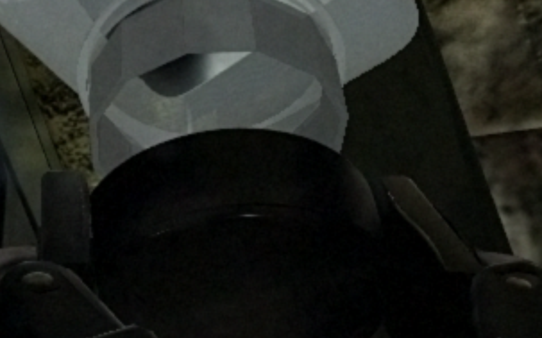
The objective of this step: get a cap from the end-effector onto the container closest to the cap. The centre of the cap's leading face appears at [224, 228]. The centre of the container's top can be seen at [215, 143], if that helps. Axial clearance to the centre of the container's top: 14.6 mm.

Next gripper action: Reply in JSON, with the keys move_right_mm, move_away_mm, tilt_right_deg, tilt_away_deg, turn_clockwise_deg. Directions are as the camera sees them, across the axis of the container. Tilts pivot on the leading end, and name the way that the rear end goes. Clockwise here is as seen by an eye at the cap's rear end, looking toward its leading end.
{"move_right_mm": -0.2, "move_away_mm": -7.9, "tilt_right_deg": -1, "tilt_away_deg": -1, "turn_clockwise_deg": 0}
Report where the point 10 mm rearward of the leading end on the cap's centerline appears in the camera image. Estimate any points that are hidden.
[230, 272]
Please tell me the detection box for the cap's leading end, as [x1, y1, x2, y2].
[79, 126, 373, 306]
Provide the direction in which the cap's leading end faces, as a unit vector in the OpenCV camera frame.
[0.00, -0.77, 0.64]
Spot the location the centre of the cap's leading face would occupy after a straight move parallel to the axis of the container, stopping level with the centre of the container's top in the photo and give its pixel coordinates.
[219, 170]
